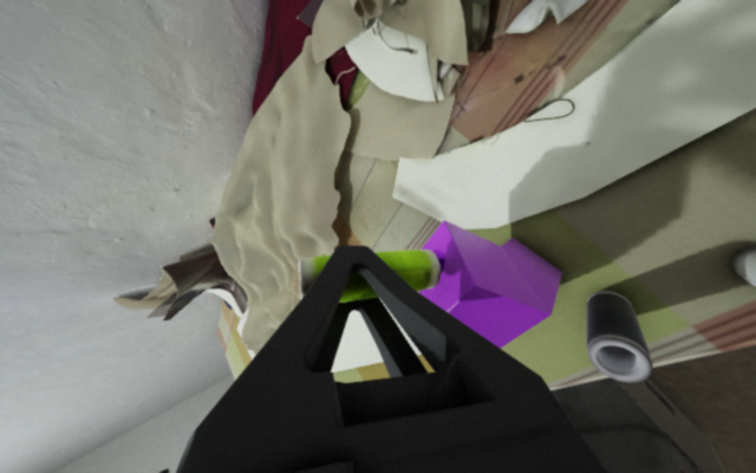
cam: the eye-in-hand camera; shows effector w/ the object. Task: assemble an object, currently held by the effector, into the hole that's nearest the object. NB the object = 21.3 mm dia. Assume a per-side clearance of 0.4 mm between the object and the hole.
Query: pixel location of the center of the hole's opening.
(433, 266)
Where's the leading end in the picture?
(429, 268)
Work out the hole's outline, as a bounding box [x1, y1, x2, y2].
[422, 249, 445, 284]
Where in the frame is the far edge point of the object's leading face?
(419, 265)
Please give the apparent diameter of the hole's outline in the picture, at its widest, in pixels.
37 px
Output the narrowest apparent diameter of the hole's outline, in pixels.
20 px
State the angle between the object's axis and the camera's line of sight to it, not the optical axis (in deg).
56°
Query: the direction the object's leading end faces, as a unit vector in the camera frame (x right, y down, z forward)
[0.93, -0.04, 0.37]
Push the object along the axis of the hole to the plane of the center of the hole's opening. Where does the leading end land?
(445, 274)
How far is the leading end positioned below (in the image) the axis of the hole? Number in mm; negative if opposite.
1.9
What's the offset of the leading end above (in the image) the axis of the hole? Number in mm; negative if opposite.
-1.9
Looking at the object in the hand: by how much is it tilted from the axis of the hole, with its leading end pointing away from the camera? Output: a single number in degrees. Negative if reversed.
6
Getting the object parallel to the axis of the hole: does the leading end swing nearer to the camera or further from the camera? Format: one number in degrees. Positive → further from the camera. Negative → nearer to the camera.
-6
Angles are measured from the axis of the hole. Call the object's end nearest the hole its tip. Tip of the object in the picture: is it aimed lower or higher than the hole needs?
higher
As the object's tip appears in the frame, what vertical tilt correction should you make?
Tip tilted down
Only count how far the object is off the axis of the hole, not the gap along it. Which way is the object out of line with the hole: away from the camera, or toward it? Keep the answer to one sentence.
It is out of line toward the camera.
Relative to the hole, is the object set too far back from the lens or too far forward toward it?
Too far forward toward the lens, 15.1 mm.
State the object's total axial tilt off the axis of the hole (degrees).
23°
